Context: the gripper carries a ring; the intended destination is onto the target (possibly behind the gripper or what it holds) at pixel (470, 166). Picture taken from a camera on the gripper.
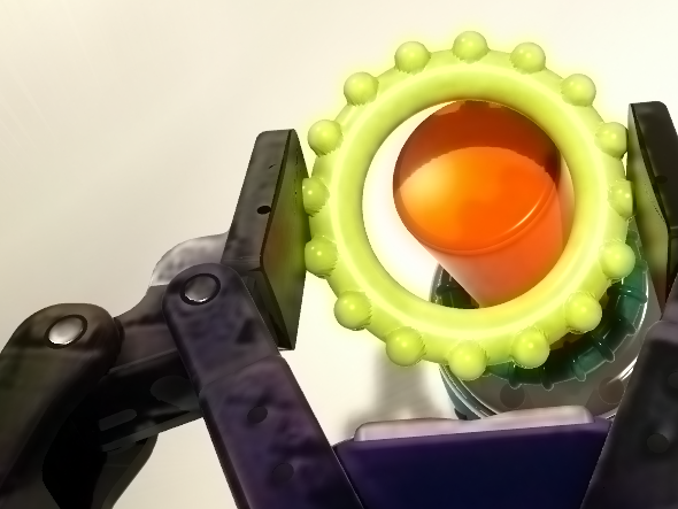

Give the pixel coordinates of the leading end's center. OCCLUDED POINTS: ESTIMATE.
(469, 207)
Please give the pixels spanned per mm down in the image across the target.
3.9
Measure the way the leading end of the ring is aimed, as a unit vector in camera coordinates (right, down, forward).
[0.01, 0.24, 0.97]
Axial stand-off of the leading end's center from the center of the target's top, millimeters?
13.2 mm
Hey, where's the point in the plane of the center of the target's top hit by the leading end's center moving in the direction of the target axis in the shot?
(487, 231)
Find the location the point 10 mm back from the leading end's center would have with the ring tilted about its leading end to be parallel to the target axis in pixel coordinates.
(454, 186)
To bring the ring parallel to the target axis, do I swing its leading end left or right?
right
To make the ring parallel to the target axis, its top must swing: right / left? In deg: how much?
15 degrees left
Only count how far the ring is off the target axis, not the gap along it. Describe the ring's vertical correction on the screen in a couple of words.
Move it up
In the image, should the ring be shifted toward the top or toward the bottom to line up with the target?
Toward the top
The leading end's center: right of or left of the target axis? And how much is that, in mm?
3.8 mm right
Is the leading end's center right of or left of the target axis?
right
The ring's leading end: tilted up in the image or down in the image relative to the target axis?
up
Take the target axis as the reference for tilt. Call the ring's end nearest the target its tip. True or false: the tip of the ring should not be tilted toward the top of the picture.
True
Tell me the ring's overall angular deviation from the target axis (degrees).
22
